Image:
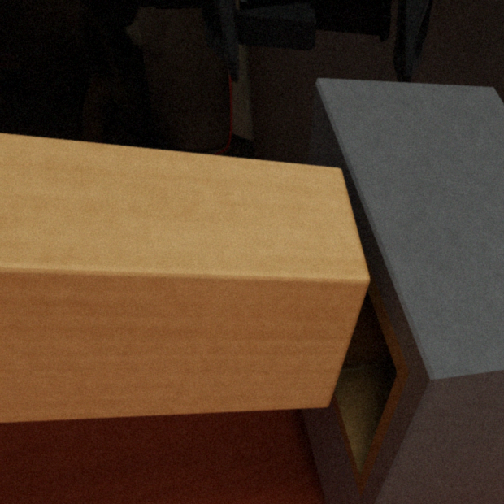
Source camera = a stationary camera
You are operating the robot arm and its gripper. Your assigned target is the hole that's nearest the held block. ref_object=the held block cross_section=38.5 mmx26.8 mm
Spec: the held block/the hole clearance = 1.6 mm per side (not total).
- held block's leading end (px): (335, 297)
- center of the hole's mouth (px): (356, 371)
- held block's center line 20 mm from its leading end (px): (227, 295)
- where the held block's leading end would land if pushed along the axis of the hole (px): (359, 295)
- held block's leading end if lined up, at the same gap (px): (333, 374)
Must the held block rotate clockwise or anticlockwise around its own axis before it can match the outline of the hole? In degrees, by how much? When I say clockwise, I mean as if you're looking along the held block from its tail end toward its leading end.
0 degrees
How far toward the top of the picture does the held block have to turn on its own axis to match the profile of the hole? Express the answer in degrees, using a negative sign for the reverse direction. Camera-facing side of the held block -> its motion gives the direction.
0
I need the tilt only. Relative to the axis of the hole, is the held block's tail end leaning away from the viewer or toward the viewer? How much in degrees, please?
0 degrees
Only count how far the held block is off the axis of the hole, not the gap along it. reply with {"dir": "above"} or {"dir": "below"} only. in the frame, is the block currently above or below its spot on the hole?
{"dir": "above"}
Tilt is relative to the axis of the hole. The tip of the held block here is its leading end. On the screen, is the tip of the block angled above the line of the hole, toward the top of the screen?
No
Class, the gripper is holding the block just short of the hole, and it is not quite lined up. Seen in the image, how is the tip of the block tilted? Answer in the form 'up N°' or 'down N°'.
down 6°
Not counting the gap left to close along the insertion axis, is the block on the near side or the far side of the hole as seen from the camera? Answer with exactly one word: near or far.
near
